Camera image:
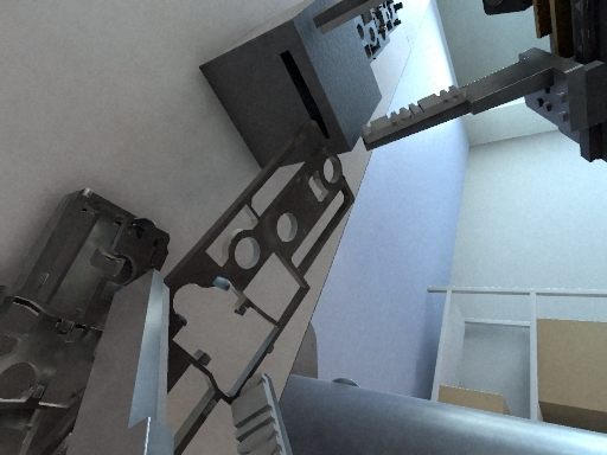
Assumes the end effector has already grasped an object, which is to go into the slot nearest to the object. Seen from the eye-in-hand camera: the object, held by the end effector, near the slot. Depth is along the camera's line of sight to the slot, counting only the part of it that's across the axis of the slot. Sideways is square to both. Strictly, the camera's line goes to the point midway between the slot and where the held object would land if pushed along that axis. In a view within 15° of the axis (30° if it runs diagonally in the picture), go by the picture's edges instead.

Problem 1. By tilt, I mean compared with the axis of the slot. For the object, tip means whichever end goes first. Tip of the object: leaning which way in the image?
Right
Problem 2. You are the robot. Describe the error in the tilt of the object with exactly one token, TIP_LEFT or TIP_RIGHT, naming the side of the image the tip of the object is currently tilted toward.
TIP_RIGHT
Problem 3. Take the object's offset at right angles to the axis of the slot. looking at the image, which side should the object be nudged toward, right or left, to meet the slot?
left
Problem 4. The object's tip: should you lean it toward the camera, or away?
away
